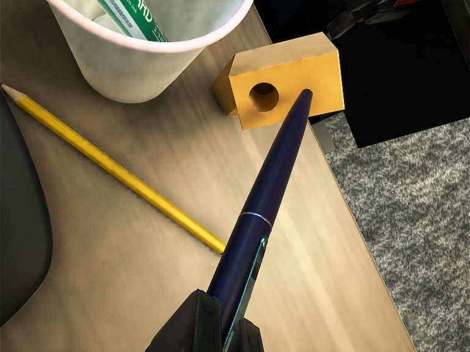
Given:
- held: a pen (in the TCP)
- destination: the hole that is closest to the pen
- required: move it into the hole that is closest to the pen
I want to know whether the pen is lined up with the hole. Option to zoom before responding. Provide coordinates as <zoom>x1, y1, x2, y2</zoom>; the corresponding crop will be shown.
<zoom>200, 0, 410, 210</zoom>
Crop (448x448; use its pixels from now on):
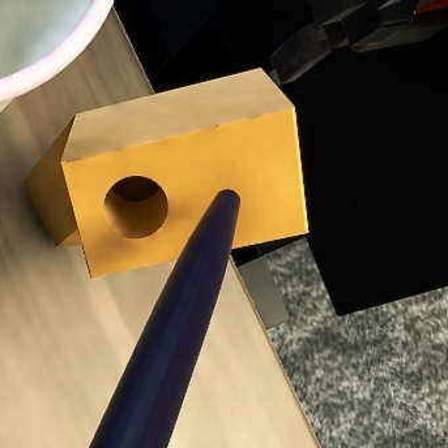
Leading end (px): [227, 200]
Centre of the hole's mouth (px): [135, 207]
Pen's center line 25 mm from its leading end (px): [196, 277]
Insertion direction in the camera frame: [0.07, -0.51, 0.86]
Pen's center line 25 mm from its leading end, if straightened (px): [242, 245]
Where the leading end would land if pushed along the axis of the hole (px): [224, 189]
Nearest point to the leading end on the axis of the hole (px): [135, 219]
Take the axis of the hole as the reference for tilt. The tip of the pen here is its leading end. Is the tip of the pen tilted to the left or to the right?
The tip is tilted to the right.
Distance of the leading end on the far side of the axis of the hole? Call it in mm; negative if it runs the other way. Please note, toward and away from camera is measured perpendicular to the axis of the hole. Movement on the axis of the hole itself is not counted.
-0.4
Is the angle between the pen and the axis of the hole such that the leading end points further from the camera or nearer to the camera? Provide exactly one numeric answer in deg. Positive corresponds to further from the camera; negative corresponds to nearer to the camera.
-13.1
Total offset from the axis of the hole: 18.7 mm
